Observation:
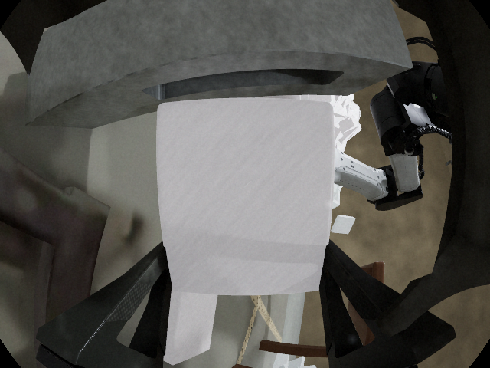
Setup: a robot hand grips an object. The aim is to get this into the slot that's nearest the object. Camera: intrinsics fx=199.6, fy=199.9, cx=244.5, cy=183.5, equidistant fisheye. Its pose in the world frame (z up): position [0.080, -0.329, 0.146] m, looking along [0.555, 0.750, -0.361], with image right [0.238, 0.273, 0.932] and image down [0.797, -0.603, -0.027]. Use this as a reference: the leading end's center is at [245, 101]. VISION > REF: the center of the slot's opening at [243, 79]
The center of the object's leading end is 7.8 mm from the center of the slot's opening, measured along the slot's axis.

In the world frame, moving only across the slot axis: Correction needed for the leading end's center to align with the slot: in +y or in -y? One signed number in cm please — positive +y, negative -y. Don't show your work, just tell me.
-0.9
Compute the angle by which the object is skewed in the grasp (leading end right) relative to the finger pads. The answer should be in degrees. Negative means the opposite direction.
0.1
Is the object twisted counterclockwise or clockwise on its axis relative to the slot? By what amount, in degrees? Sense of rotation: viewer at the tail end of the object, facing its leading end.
counterclockwise, 0.4°
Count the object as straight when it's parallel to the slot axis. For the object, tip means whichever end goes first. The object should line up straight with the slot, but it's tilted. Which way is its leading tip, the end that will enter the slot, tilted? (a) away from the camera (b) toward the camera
a
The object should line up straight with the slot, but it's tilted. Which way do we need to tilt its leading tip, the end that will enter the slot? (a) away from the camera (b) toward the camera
b
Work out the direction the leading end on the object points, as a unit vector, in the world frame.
[-0.86, 0.51, 0.07]
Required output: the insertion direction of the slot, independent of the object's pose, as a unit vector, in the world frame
[-0.90, 0.43, 0.00]
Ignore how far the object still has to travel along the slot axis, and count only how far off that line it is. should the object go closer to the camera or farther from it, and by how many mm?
closer to the camera, 10 mm
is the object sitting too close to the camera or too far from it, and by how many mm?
too far from the camera, 10 mm
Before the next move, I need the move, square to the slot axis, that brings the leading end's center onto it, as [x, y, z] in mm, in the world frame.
[-4.1, -8.6, 3.7]
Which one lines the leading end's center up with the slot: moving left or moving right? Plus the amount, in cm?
0.0 cm
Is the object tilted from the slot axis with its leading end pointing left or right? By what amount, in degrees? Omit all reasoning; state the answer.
right, 5.2°
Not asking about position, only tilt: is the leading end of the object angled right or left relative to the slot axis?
right
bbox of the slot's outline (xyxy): [139, 71, 346, 100]
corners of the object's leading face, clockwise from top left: [156, 102], [333, 101], [321, 109], [169, 110]
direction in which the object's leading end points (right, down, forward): [0.00, -0.99, -0.12]
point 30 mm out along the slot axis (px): [250, 146]
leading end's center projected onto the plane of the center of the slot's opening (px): [243, 86]
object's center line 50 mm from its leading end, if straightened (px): [255, 202]
